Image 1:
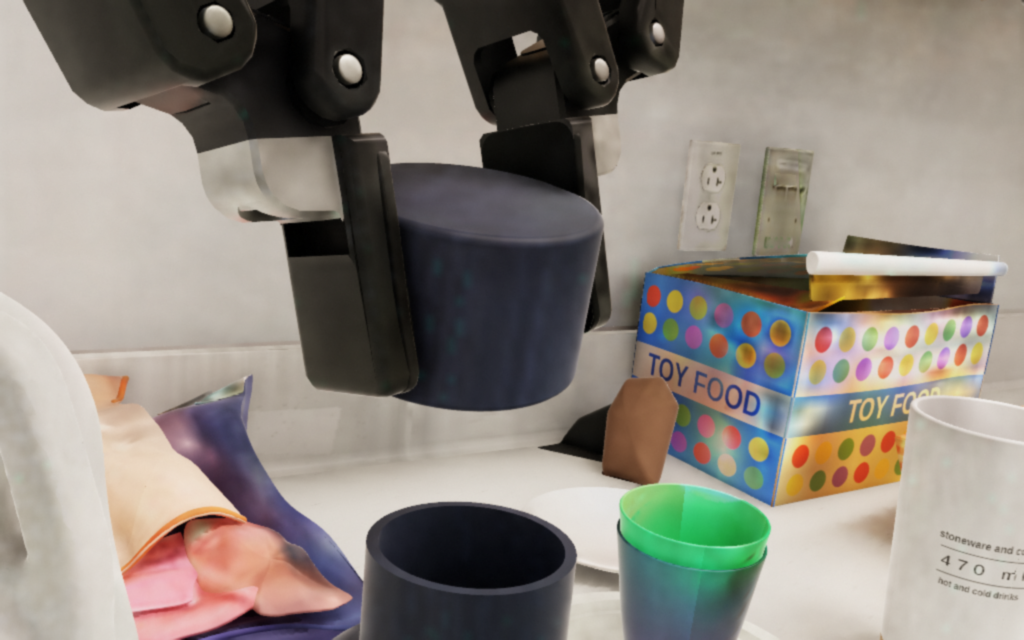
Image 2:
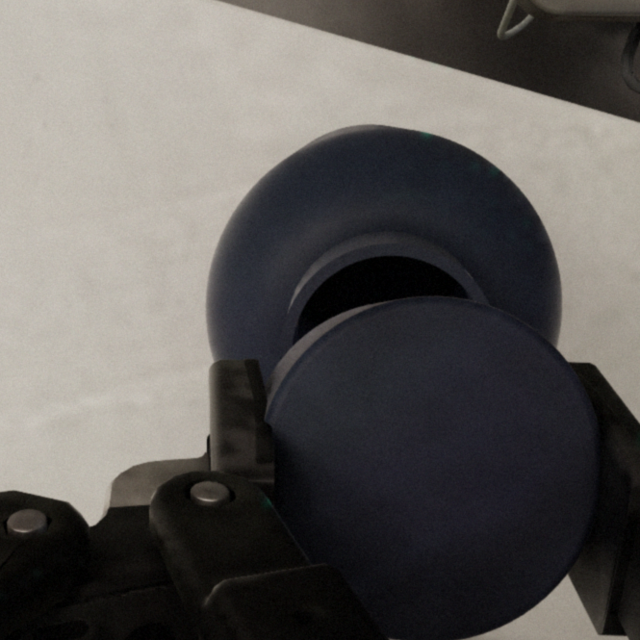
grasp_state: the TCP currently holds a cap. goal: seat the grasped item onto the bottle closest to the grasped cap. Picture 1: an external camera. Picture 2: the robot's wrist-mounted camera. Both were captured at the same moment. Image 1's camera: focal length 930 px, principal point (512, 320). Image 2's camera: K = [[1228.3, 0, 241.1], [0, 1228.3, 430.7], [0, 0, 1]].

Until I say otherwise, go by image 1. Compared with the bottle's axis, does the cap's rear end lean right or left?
Right
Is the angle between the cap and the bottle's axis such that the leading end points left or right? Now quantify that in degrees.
Left, 3°
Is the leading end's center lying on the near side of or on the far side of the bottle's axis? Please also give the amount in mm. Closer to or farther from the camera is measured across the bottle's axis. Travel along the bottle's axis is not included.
Far side, 5.4 mm
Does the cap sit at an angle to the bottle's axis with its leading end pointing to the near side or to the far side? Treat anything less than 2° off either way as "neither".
Far side
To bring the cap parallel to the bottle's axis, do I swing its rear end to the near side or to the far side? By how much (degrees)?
Far side, 11°
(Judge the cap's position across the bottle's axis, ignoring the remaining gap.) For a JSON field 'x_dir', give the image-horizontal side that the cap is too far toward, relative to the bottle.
left
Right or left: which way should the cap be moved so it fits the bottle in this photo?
right
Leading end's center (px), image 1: (453, 354)
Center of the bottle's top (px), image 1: (472, 543)
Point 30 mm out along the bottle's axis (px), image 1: (487, 375)
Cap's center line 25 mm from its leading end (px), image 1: (472, 214)
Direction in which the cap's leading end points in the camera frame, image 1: [-0.15, 0.91, 0.38]
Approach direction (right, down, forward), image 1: [-0.09, 0.98, 0.20]
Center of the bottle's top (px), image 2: (389, 353)
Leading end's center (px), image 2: (397, 450)
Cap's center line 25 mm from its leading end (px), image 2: (427, 469)
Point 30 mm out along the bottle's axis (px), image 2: (396, 391)
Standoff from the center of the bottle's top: 31.9 mm
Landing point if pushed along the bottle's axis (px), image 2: (389, 400)
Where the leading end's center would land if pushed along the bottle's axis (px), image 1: (438, 527)
